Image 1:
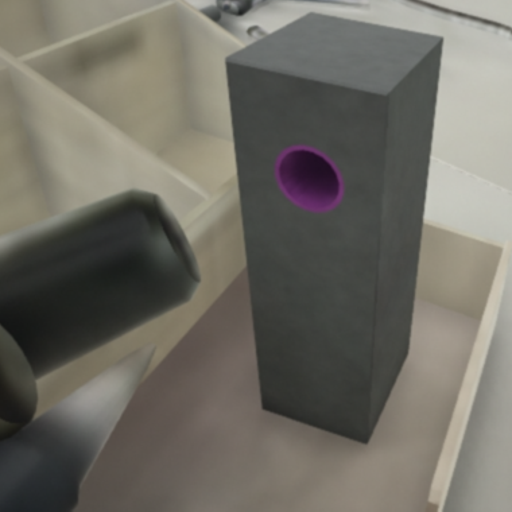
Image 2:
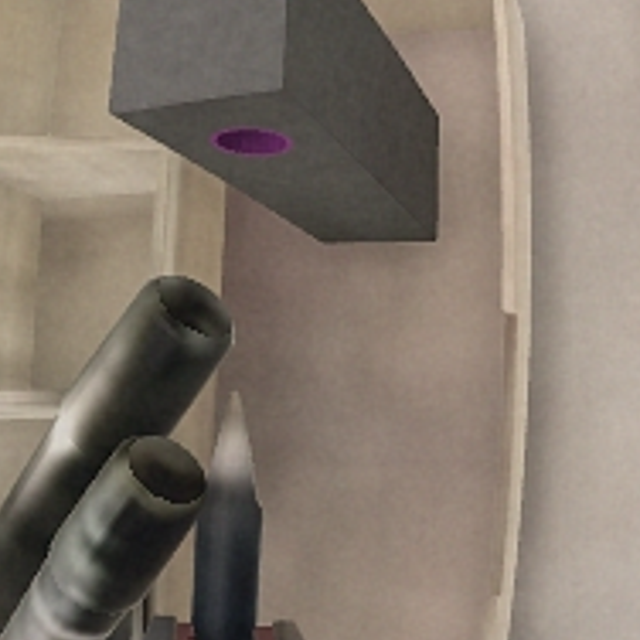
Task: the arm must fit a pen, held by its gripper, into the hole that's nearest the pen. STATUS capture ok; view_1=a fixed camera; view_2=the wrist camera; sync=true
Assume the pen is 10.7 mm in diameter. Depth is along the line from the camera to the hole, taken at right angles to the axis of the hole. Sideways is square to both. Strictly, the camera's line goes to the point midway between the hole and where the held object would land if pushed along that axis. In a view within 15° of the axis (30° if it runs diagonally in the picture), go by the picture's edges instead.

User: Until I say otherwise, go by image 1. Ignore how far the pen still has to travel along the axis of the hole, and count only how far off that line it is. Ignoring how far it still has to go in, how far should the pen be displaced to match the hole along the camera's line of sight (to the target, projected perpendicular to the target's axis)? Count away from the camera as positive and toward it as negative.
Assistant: -2.8 mm
